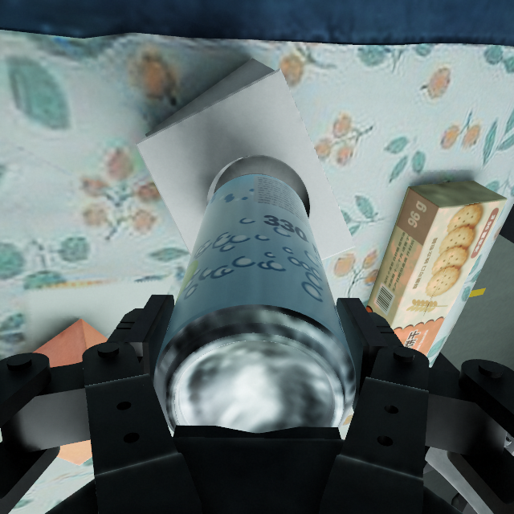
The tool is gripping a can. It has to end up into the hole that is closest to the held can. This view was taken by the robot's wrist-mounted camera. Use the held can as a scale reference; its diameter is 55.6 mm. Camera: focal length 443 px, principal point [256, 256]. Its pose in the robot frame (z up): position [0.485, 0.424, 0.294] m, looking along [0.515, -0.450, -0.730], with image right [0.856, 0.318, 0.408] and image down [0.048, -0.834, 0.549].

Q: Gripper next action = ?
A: Tilt the can's tail end 7° to the left and 10° toward the top of the picture, pivoting on its leading end. Shift the can 3.6 mm toward the top of the picture. Then push it straight in.

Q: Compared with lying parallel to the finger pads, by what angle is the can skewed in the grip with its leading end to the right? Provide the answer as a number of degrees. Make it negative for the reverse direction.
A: 0

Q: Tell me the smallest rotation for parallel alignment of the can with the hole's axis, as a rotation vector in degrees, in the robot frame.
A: [-7, -10, -3]

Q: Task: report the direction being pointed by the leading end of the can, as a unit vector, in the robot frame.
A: [0.45, -0.06, -0.89]

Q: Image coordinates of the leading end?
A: [255, 218]

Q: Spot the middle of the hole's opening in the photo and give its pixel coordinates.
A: [257, 208]

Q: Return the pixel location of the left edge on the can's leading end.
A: [209, 219]

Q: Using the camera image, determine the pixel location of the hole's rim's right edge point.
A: [309, 209]

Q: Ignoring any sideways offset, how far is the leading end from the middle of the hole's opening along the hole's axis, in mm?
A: Hard to tell from nearly end-on: about 0 to 22 mm. A side view would settle it.

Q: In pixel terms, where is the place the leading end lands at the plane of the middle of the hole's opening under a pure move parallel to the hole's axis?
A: [258, 214]
